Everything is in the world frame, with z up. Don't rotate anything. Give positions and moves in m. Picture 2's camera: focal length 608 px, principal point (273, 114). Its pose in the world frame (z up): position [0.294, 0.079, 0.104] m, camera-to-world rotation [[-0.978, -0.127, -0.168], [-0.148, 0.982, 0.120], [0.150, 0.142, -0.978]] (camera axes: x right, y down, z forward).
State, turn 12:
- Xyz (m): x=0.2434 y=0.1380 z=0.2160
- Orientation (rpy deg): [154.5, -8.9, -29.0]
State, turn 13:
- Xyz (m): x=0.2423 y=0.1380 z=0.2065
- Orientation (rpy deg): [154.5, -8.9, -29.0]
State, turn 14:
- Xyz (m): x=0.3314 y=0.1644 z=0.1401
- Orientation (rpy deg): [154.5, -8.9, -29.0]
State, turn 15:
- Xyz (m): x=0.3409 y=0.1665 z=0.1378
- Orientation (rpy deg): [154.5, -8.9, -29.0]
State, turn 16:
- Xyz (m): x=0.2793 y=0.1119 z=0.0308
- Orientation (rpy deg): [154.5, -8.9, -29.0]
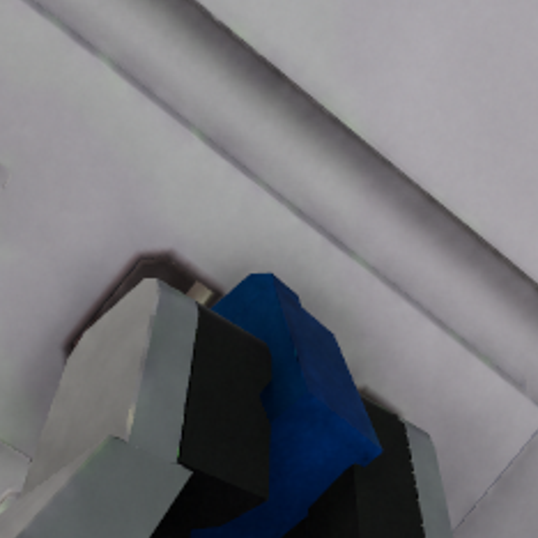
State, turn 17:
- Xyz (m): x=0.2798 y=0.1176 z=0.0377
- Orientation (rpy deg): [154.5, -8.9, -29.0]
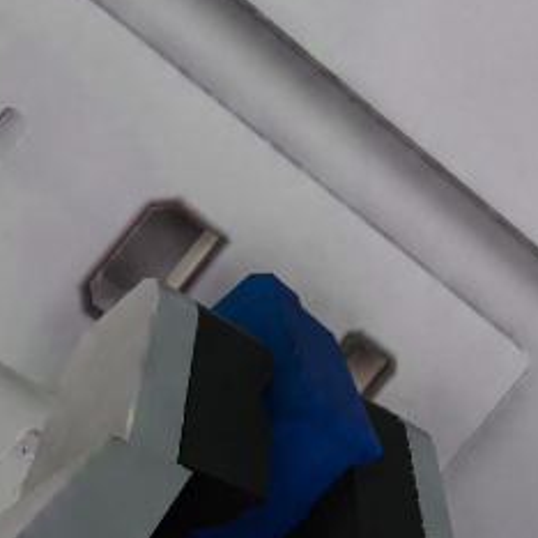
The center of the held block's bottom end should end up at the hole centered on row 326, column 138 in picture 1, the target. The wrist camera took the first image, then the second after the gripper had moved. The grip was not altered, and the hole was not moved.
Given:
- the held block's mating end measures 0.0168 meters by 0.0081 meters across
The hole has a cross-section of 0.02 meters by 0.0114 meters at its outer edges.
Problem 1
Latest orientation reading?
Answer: [154.5, -8.9, -29.0]
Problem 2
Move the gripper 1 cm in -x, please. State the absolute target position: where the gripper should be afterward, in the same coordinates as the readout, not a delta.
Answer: x=0.2698 y=0.1176 z=0.0377
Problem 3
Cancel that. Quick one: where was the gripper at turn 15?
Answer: x=0.3409 y=0.1665 z=0.1378
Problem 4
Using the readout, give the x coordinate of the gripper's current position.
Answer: 0.2798
